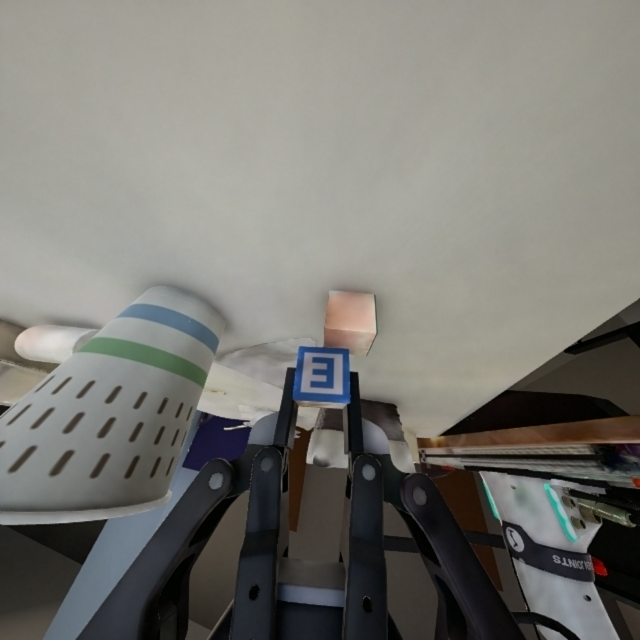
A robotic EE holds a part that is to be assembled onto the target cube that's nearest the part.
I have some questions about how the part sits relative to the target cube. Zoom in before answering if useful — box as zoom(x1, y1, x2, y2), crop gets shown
zoom(230, 260, 390, 420)
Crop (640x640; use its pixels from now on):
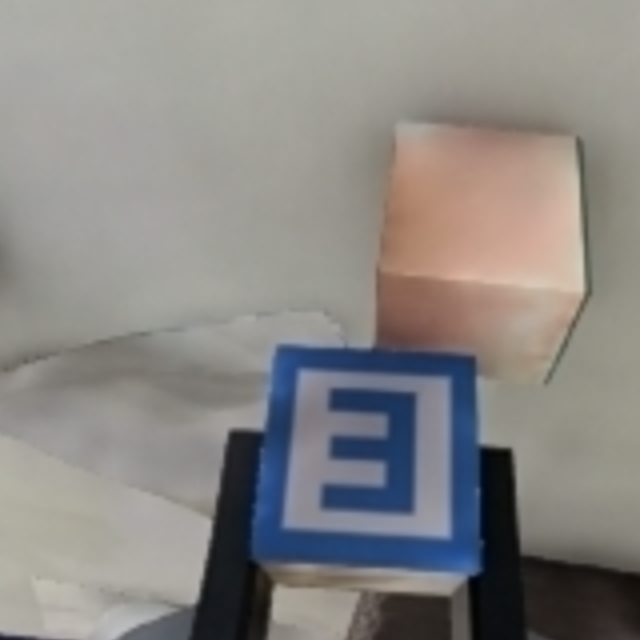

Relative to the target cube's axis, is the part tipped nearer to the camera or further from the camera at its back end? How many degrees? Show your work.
Leading end at (374, 382)
20 mm back along its center line: (367, 516)
If it were straight, that would be at (358, 512)
The difference has a component of 4.1 px further from the camera
At about 2.1 px/mm, that's 4.1 / 2.1 = 2.0 mm
Its back end leans asin(2.0 / 20) = 6° that way, so its leading end points nearer to the camera
Answer: Further, 6°

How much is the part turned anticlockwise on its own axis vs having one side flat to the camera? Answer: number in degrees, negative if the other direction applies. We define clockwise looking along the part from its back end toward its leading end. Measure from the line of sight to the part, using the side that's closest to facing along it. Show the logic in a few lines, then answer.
Across its leading end, its midline runs from (283, 377) to (466, 387)
Square to the camera, that would run from (283, 377) to (465, 387)
So it's rolled about 0°
Answer: 0

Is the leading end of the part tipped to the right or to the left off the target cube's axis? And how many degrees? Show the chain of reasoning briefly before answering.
Leading end at (374, 382)
20 mm back along its center line: (367, 516)
If it were straight, that would be at (358, 512)
The difference has a component of 8.5 px to the right
At about 7.06 px/mm, that's 8.5 / 7.06 = 1.2 mm
Its back end leans asin(1.2 / 20) = 3° that way, so its leading end points to the left
Answer: Left, 3°

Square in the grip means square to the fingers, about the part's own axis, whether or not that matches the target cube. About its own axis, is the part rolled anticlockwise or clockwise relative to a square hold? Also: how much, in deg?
0°

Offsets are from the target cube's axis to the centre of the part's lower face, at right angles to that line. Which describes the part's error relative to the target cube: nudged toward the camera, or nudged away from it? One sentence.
It's nudged away from the camera.

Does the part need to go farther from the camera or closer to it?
Closer to the camera, by 10.2 mm.
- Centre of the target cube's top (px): (470, 334)
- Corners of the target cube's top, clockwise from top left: (375, 270), (594, 293), (549, 387), (371, 367)
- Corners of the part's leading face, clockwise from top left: (274, 342), (477, 352), (456, 415), (291, 406)
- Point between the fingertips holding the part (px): (370, 459)
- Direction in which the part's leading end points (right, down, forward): [0.06, -0.86, 0.50]
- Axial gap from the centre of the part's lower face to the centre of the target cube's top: 4.3 mm
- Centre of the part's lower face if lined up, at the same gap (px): (469, 361)
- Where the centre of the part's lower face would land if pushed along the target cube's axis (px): (377, 357)
